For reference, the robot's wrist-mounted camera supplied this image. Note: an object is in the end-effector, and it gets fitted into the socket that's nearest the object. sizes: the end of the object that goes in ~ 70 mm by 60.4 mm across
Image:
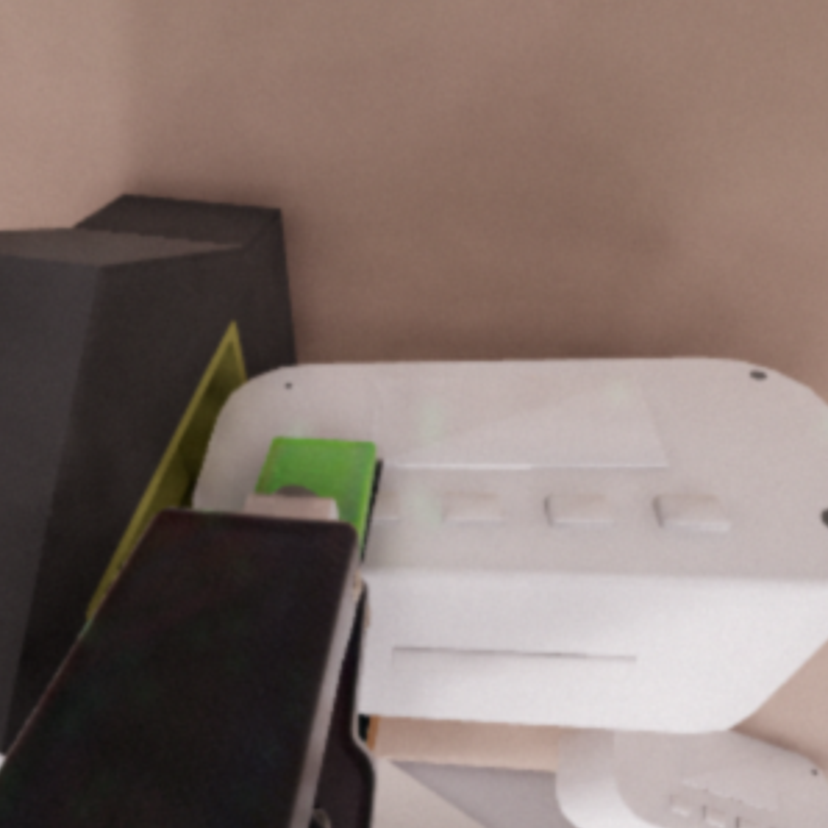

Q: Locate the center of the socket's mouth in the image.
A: (205, 535)
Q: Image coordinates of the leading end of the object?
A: (228, 535)
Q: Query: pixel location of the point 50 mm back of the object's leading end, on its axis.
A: (419, 539)
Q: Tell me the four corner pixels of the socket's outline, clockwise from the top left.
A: (231, 336), (264, 496), (181, 712), (98, 606)
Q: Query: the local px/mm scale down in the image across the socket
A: 3.8
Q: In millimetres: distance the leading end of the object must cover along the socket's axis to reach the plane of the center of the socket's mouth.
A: 4.9 mm
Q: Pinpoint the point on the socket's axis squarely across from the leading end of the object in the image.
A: (222, 539)
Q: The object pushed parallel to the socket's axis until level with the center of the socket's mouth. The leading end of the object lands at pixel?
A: (211, 532)
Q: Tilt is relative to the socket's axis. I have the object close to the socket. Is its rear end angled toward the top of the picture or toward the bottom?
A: Top
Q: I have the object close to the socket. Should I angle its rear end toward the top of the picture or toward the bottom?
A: Bottom
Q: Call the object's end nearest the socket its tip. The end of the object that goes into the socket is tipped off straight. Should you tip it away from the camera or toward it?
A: away
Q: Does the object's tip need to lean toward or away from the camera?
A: It needs to lean away from the camera.
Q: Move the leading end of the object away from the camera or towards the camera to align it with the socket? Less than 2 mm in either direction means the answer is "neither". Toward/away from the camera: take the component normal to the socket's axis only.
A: towards
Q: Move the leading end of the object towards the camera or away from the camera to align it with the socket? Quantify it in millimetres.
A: towards, 3.7 mm
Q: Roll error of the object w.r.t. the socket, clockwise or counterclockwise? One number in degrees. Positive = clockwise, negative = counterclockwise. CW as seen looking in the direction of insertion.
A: 9
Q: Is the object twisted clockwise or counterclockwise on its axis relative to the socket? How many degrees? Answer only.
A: clockwise, 9°
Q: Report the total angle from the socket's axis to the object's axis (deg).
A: 11°
